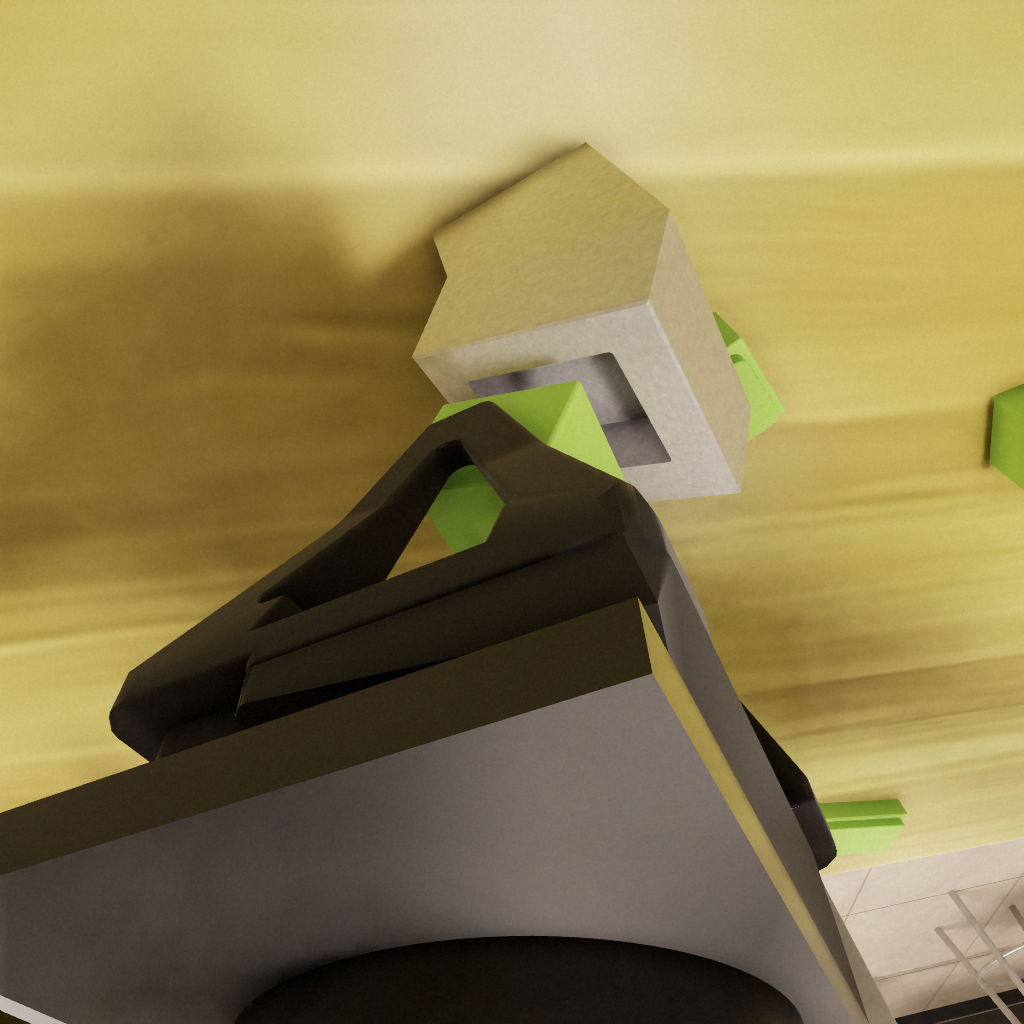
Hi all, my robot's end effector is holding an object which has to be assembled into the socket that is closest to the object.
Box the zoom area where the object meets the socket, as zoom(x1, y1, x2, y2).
zoom(370, 160, 820, 610)
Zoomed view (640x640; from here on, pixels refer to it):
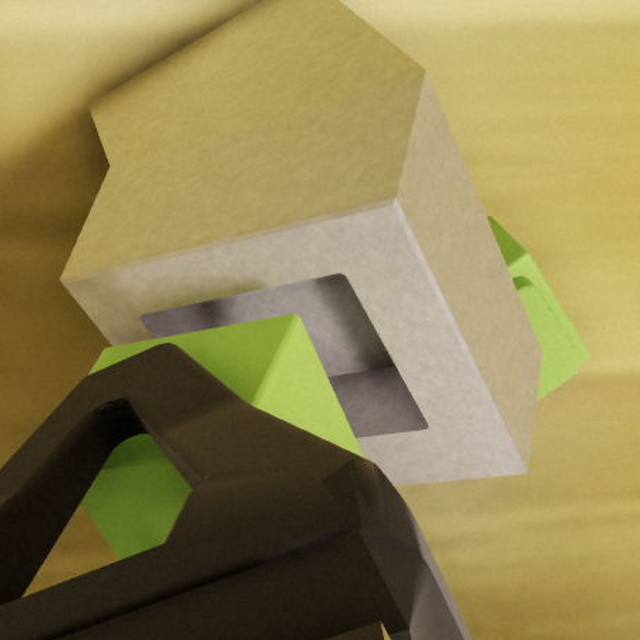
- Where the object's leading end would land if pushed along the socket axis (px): [257, 362]
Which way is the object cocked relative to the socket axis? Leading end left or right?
Right
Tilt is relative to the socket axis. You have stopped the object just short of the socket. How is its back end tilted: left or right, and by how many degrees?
Left, 6°
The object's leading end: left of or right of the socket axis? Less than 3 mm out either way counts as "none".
Left
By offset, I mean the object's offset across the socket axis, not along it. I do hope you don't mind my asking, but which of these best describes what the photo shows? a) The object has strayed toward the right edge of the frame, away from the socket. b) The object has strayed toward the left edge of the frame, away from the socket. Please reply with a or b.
b
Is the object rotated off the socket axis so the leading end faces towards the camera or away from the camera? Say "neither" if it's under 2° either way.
Away
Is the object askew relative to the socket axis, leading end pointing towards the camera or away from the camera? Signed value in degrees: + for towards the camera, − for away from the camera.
-8
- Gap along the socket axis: 10.7 mm
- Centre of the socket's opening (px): [285, 373]
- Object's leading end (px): [241, 417]
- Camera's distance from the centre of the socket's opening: 16.7 cm
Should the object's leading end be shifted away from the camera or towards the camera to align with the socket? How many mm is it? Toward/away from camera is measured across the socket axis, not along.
0.7 mm away
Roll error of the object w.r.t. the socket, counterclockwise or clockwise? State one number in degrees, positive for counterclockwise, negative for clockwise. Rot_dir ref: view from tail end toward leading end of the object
0
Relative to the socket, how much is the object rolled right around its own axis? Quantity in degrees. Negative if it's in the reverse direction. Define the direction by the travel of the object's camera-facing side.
0
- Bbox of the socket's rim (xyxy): [136, 272, 430, 452]
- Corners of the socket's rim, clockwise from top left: [136, 315], [343, 272], [430, 429], [240, 452]
